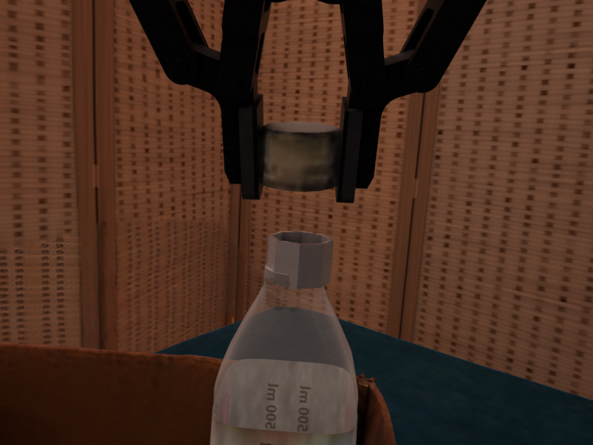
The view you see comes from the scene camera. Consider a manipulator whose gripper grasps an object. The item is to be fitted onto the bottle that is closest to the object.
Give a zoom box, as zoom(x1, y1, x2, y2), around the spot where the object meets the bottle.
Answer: zoom(180, 90, 380, 290)
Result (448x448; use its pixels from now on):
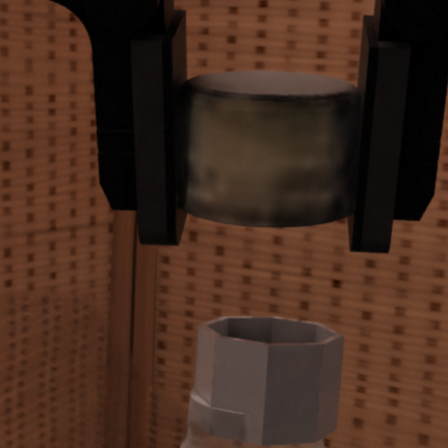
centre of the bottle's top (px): (270, 329)
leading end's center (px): (266, 202)
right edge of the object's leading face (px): (357, 205)
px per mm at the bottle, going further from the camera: 1.1
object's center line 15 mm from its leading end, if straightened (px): (272, 117)
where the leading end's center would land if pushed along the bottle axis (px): (259, 328)
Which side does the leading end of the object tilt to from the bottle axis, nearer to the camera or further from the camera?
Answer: further
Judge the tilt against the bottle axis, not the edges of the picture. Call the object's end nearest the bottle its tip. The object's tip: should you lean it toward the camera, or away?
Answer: toward
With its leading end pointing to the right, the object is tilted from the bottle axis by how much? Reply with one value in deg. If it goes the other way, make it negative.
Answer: 2
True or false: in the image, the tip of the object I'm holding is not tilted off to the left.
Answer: True
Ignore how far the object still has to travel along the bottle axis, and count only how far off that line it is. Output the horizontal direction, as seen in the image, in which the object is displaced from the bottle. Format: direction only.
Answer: left
